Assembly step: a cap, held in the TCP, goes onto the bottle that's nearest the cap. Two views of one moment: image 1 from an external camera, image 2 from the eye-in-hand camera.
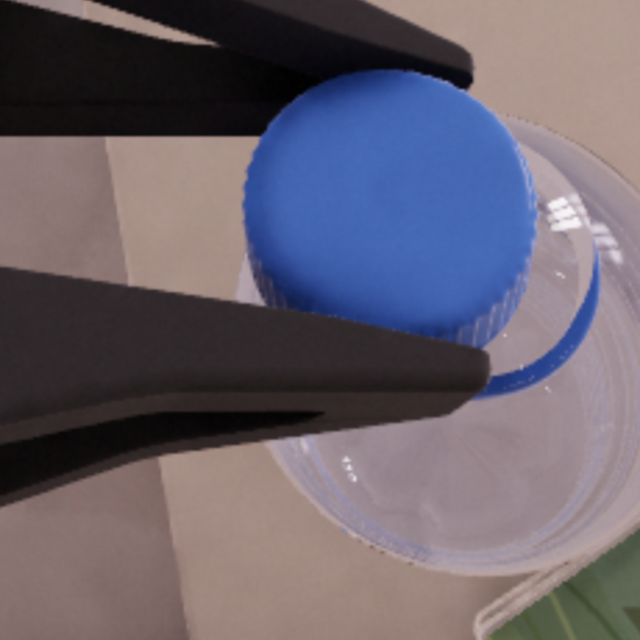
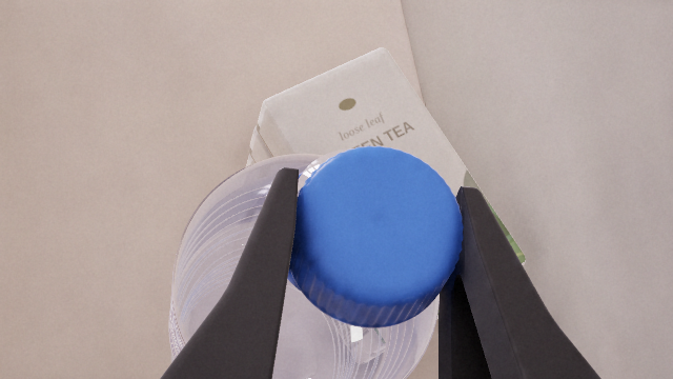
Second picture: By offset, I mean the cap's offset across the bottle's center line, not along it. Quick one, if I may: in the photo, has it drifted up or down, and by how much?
Down, 9 mm
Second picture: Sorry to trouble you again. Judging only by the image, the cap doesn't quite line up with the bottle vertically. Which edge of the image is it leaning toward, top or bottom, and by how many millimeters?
Bottom, 9 mm
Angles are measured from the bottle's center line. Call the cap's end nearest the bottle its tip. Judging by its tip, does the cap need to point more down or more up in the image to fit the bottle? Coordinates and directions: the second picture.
up
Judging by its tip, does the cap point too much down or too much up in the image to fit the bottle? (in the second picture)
down
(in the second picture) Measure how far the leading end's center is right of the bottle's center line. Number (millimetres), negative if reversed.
0
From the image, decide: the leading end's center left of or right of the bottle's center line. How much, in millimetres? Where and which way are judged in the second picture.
0 mm
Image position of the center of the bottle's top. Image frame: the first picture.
(469, 242)
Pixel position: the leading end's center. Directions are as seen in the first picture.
(385, 237)
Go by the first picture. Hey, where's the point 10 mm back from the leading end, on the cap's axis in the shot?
(386, 204)
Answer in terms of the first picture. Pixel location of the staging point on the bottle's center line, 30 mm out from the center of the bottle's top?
(481, 162)
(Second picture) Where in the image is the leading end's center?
(368, 247)
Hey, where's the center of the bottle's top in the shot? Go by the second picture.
(358, 210)
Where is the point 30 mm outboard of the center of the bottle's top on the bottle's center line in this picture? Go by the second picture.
(402, 146)
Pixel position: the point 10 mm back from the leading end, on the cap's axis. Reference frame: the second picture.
(377, 226)
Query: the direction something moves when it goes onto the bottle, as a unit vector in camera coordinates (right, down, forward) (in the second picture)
[-0.20, 0.36, 0.91]
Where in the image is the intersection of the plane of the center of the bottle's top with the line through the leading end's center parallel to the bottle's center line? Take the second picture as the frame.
(360, 256)
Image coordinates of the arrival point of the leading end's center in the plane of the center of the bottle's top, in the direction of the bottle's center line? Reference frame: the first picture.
(387, 250)
